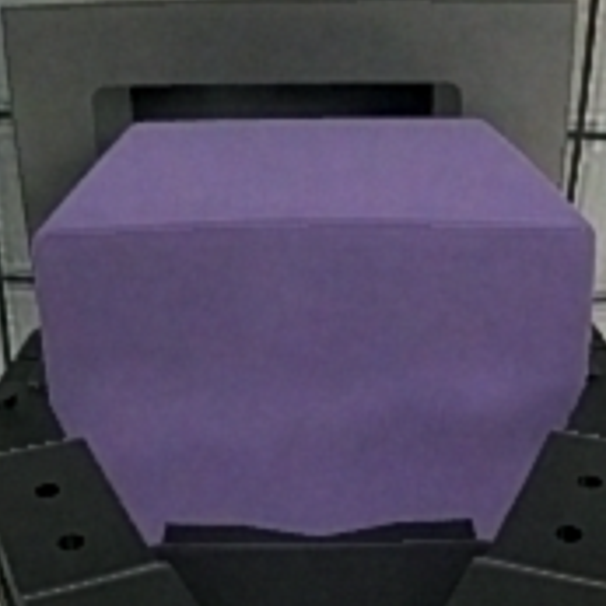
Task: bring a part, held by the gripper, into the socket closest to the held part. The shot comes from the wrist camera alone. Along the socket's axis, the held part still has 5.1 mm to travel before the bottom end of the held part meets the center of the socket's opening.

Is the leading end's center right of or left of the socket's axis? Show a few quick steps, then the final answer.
Leading end at [312, 287], socket at [279, 250]
Gap along the axis ≈ 5.1 mm
Pushed straight in, it lands at [312, 275]
Its miss has a component of 33.5 px right
Scale that way ≈ 4.92 px/mm
Offset = 33.5 / 4.92 = 6.8 mm
Answer: Right

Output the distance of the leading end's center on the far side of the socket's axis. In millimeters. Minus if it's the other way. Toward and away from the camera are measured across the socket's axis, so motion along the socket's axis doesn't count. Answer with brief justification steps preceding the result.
Leading end at [312, 287], socket at [279, 250]
Gap along the axis ≈ 5.1 mm
Pushed straight in, it lands at [312, 275]
Its miss has a component of 24.1 px farther from the camera
Scale that way ≈ 4.38 px/mm
Offset = 24.1 / 4.38 = 5.5 mm
Answer: 5.5

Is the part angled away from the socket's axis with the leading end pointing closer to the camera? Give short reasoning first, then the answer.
Leading end at [312, 287]
50 mm back along its center line: [316, 408]
If it were straight, that would be at [315, 443]
The difference has a component of 32.6 px closer to the camera
At about 5.23 px/mm, that's 32.6 / 5.23 = 6.2 mm
Its tail end leans asin(6.2 / 50) = 7° that way, so its leading end points farther from the camera
Answer: No

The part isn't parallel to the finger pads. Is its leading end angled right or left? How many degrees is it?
0°
